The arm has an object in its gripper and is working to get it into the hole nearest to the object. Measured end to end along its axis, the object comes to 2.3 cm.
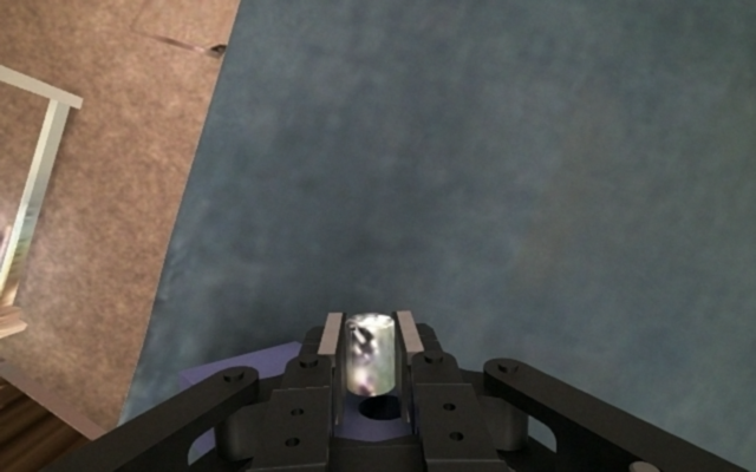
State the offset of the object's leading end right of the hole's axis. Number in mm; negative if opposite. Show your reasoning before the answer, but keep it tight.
Leading end at (371, 384), hole at (384, 407)
Gap along the axis ≈ 8.3 mm
Pushed straight in, it lands at (371, 407)
Its miss has a component of 13.2 px left
Scale that way ≈ 2.87 px/mm
Offset = 13.2 / 2.87 = 4.6 mm
Final answer: -4.6
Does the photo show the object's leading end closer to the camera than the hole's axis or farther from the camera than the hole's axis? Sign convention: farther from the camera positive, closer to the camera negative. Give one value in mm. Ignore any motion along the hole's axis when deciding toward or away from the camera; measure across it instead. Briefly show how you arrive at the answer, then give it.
Leading end at (371, 384), hole at (384, 407)
Gap along the axis ≈ 8.3 mm
Pushed straight in, it lands at (371, 407)
Its miss has a component of 0.1 px closer to the camera
Scale that way ≈ 1.38 px/mm
Offset = 0.1 / 1.38 = 0.1 mm
Final answer: -0.1
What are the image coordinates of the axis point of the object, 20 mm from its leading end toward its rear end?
(370, 328)
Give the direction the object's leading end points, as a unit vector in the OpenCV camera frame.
[0.01, 0.99, 0.13]
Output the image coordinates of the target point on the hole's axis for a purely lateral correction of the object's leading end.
(384, 384)
